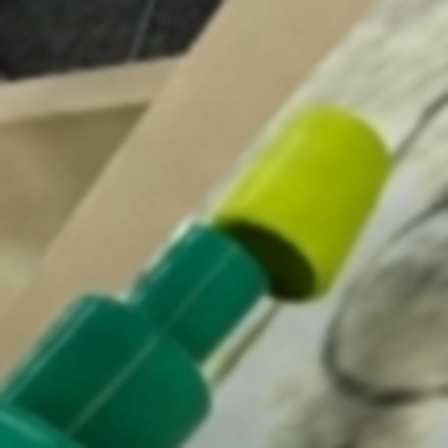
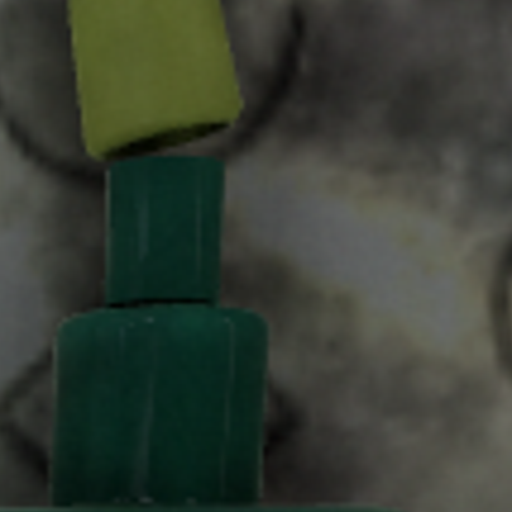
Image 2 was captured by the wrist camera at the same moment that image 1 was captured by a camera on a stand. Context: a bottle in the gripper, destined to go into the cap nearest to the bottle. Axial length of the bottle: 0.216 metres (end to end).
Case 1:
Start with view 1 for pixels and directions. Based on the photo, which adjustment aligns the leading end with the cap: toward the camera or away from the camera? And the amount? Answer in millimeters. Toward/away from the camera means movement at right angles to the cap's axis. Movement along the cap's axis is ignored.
Away, 0.7 mm
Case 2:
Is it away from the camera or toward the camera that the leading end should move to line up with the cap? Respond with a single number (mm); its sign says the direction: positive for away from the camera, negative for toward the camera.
0.7
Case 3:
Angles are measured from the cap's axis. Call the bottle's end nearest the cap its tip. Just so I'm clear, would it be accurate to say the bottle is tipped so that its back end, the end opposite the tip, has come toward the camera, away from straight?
No
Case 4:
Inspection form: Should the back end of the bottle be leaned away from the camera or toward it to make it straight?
The back end should be leaned 10° toward the camera.
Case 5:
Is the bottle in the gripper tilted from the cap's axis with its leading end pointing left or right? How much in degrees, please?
Right, 7°
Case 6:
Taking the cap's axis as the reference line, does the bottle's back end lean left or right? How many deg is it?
Left, 7°
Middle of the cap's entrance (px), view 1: (265, 261)
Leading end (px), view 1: (228, 259)
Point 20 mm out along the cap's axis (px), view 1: (152, 437)
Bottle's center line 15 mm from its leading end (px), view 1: (117, 386)
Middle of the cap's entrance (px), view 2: (164, 140)
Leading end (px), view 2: (166, 166)
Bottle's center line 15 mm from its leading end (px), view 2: (159, 371)
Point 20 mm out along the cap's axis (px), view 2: (208, 402)
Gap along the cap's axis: 2.2 mm
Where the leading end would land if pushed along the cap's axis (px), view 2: (161, 136)
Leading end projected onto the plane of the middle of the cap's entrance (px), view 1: (240, 241)
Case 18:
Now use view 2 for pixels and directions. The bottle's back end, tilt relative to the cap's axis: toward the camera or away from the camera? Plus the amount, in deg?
Toward, 4°
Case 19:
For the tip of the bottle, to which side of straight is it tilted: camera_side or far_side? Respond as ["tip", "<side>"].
["tip", "far_side"]
